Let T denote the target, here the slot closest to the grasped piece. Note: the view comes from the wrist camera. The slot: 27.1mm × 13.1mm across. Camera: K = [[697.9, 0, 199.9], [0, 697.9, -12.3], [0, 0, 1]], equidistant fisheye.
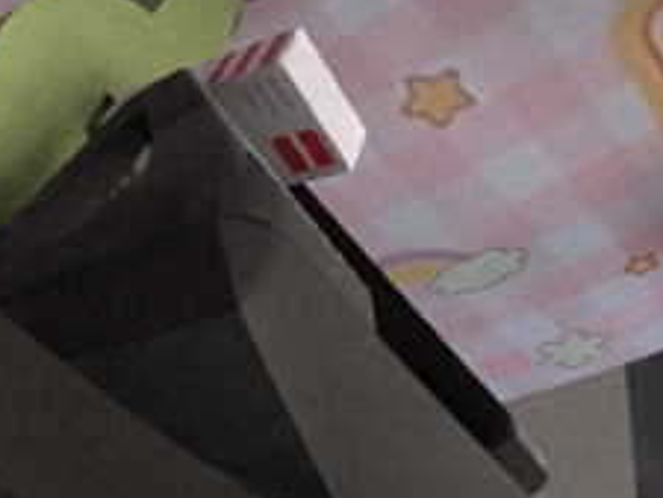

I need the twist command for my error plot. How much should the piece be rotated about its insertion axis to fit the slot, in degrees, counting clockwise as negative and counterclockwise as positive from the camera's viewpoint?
6°
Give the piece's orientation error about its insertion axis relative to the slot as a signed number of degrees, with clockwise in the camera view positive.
6°
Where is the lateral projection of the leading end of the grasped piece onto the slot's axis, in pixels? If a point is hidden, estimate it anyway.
[146, 150]
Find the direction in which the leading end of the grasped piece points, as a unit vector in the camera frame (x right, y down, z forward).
[-0.73, 0.33, 0.60]
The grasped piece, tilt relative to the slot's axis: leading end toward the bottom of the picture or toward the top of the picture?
up
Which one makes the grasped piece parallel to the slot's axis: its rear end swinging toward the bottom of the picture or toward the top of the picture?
up
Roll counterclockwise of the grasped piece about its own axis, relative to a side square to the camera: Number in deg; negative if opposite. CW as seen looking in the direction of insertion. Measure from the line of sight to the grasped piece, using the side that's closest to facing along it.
30
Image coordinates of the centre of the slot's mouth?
[137, 154]
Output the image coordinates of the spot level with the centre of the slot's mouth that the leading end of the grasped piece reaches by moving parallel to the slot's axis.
[135, 154]
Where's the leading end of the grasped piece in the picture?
[145, 150]
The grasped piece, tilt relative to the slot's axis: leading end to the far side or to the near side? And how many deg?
6 degrees to the far side
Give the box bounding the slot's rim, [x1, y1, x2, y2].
[83, 91, 184, 216]
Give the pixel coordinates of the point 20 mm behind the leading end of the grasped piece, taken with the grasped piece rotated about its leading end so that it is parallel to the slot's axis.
[217, 120]
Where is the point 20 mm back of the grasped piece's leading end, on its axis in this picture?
[215, 131]
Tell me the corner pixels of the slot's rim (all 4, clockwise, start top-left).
[107, 91], [184, 174], [167, 216], [83, 131]
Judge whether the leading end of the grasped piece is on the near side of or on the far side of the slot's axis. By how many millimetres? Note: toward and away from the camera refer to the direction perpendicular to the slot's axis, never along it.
0.4 mm to the near side
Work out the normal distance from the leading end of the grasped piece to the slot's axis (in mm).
0.4
